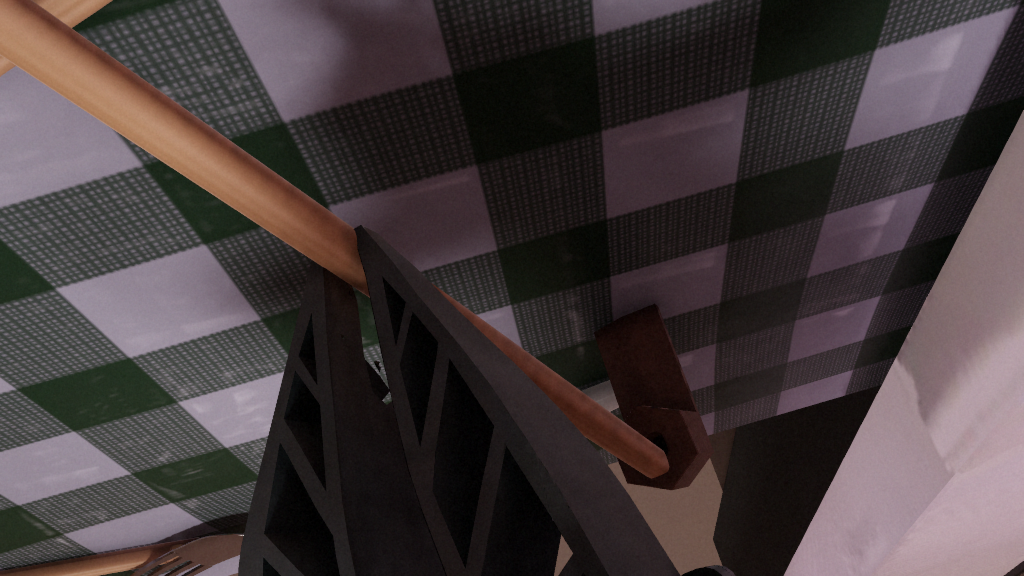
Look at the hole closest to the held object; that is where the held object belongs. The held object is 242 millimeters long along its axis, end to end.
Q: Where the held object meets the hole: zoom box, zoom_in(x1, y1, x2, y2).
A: zoom_in(610, 420, 720, 530)
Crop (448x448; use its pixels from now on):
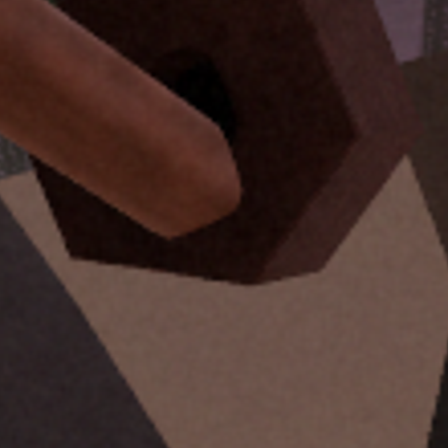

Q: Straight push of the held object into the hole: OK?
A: No. Swing the held object's tail end 7° right and 15° down in the image, pivoting on its leading end. Move the held object 3.7 mm left and 4.0 mm up in the image. Then guide it straight in.

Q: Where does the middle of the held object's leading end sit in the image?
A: (192, 182)

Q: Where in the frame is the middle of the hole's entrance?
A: (174, 110)

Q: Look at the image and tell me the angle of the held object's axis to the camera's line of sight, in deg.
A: 25

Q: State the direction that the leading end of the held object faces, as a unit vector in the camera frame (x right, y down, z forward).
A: [0.47, 0.38, 0.80]

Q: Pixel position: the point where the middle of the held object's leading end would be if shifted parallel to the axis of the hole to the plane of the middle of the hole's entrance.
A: (237, 177)

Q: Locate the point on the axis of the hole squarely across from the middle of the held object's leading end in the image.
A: (127, 112)
